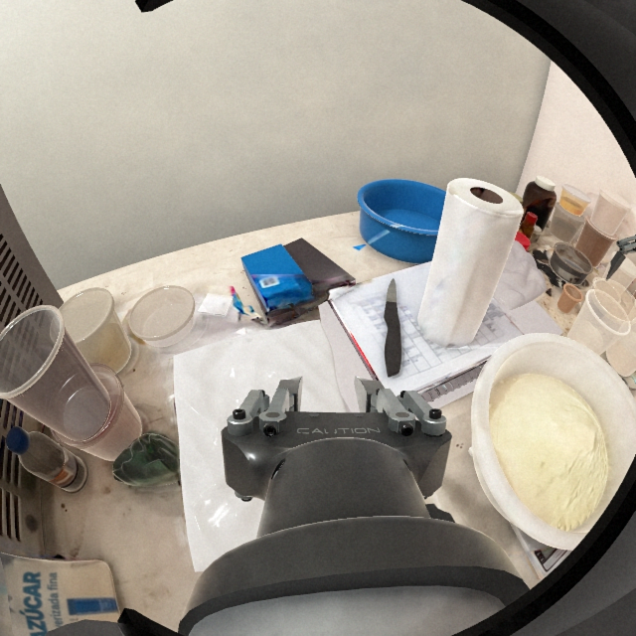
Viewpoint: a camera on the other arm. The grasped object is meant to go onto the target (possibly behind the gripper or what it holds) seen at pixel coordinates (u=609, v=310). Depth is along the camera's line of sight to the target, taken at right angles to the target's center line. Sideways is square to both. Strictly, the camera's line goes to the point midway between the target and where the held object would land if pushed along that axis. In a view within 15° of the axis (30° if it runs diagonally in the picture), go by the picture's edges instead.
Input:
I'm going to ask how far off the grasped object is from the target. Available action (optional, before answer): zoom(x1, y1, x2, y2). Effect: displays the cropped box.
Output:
zoom(536, 260, 636, 360)
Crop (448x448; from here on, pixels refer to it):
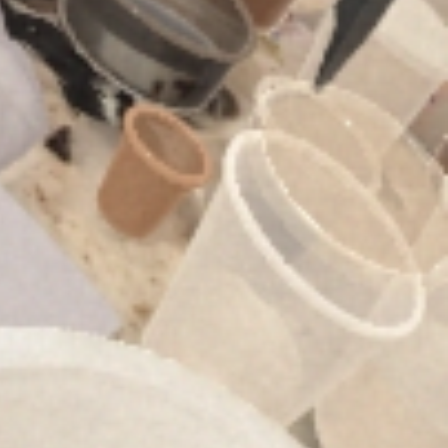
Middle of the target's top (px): [330, 225]
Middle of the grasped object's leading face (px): [354, 188]
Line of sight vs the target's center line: 64°
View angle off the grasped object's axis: 58°
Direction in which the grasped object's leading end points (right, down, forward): [0.16, 0.66, 0.73]
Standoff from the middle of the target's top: 20.0 mm
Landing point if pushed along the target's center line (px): [328, 224]

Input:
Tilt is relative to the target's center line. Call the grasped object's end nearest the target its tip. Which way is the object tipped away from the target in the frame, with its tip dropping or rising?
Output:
dropping

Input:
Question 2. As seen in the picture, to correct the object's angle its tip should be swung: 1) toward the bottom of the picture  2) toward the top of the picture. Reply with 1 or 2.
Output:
2

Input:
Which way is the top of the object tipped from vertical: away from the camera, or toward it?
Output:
toward

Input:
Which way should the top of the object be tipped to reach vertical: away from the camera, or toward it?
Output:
away

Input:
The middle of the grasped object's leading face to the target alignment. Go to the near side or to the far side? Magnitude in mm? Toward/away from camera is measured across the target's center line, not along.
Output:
Unclear from this view: somewhere between 6.0 mm to the near side and 12.0 mm to the far side. A closer look or another angle would help.
